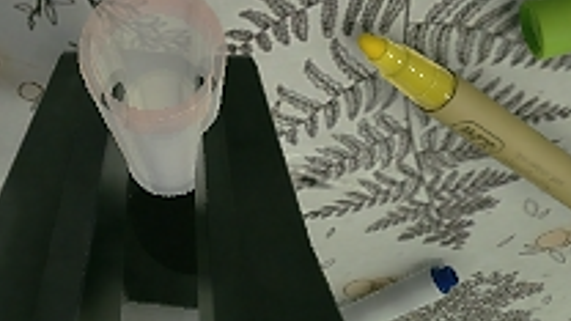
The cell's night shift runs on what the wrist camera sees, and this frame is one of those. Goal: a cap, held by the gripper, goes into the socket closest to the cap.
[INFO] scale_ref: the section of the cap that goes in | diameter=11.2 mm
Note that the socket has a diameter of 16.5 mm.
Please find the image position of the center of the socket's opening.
(193, 207)
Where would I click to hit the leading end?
(169, 152)
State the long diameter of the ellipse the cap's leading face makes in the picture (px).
86 px
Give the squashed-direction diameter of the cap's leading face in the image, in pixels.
85 px
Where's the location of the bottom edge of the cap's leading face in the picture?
(169, 196)
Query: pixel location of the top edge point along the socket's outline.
(192, 143)
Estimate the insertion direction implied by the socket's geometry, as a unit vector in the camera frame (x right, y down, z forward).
[-0.18, 0.42, 0.89]
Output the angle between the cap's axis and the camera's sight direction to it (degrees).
11°
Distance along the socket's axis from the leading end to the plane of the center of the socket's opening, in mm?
1 mm
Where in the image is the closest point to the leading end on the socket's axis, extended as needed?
(196, 204)
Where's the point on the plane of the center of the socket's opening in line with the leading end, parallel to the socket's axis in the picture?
(167, 155)
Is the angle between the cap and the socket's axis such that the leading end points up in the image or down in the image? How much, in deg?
up, 5°
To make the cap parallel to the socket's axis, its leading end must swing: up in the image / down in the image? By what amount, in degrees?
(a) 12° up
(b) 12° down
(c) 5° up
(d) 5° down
d
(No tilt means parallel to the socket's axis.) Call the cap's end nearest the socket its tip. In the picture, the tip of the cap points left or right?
right
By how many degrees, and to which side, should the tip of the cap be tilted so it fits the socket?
12° to the left
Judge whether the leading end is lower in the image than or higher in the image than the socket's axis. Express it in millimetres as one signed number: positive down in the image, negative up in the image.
-6
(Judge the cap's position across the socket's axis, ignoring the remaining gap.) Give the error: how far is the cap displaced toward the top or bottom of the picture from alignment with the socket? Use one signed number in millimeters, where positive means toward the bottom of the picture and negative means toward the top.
-6 mm
